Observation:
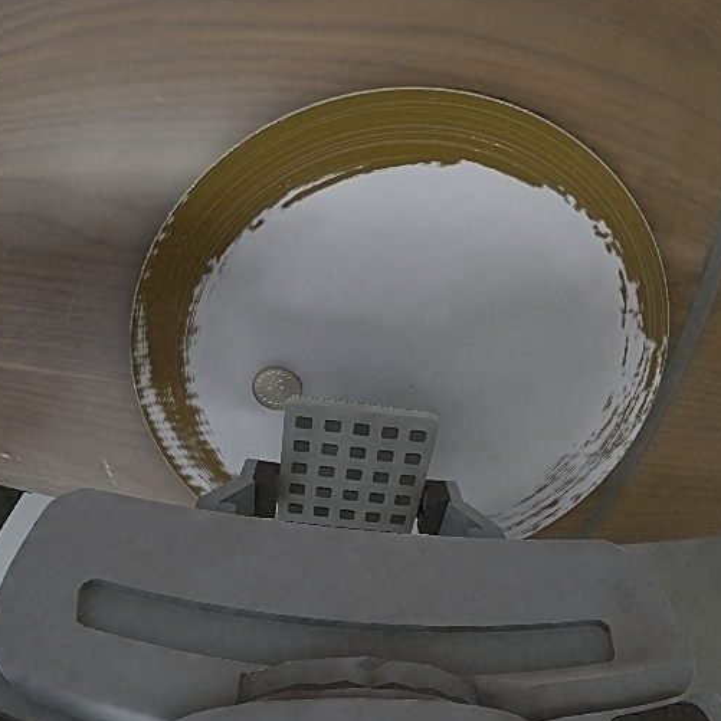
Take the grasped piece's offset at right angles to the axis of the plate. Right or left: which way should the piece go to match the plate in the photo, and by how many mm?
Right, 32.1 mm
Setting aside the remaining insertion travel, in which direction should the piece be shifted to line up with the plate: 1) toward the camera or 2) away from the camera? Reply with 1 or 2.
1
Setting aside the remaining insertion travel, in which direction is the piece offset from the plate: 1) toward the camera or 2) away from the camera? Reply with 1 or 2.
2
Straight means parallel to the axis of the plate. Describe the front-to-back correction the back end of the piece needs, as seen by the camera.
Leaning away from the camera
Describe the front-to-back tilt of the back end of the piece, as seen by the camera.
Leaning toward the camera
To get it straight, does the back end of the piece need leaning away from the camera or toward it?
Away from the camera
